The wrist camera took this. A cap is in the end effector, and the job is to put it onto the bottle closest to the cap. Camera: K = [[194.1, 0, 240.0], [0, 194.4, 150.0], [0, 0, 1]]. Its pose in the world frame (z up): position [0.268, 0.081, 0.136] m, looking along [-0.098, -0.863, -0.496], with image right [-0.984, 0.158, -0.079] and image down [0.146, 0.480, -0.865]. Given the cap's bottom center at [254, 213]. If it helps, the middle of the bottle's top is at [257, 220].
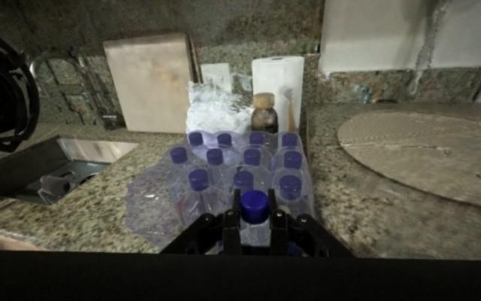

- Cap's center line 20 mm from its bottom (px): [253, 198]
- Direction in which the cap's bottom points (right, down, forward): [0.08, 0.90, 0.44]
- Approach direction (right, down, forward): [0.08, 0.86, 0.50]
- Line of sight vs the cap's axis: 46 degrees
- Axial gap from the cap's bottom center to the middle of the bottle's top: 8.1 mm
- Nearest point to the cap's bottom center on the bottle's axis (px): [257, 214]
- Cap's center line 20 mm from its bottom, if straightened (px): [254, 199]
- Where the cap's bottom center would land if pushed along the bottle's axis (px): [255, 219]

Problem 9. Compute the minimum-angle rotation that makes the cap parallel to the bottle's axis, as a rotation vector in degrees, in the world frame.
[-4, 0, 0]

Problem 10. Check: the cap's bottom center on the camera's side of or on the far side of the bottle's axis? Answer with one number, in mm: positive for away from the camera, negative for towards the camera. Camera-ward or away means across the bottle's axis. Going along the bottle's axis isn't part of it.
1.9

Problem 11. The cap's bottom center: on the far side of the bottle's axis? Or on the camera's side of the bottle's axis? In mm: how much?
Far side, 1.9 mm

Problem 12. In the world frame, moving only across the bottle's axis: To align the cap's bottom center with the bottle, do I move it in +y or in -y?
+y

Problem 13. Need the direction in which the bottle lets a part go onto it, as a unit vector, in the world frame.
[0.00, 0.00, -1.00]
